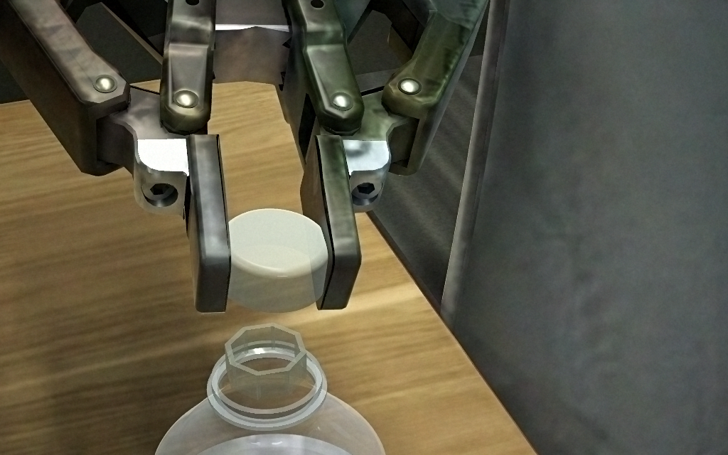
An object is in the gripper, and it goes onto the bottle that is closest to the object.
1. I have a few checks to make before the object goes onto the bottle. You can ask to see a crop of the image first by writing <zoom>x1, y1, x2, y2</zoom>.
<zoom>170, 180, 410, 420</zoom>
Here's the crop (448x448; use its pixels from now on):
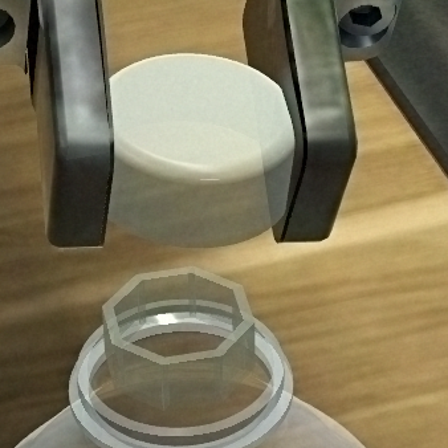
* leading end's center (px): (189, 182)
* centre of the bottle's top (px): (178, 314)
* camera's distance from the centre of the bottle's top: 30.2 cm
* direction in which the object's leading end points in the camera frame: [-0.12, 0.81, 0.58]
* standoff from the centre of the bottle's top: 24.3 mm
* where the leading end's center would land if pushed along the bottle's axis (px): (193, 333)
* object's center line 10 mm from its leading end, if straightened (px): (187, 115)
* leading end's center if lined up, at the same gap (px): (173, 163)
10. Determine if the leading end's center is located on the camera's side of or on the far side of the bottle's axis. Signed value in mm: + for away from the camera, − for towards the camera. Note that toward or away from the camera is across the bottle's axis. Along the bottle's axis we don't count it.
-4.0
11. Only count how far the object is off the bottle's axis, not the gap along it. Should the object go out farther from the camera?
Yes
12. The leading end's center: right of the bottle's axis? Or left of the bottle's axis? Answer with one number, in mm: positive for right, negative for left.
1.9
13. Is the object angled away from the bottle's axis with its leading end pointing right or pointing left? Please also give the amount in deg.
6° left
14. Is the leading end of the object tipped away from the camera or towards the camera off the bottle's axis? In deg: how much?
2° away
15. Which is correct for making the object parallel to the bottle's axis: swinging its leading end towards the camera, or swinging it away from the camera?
towards
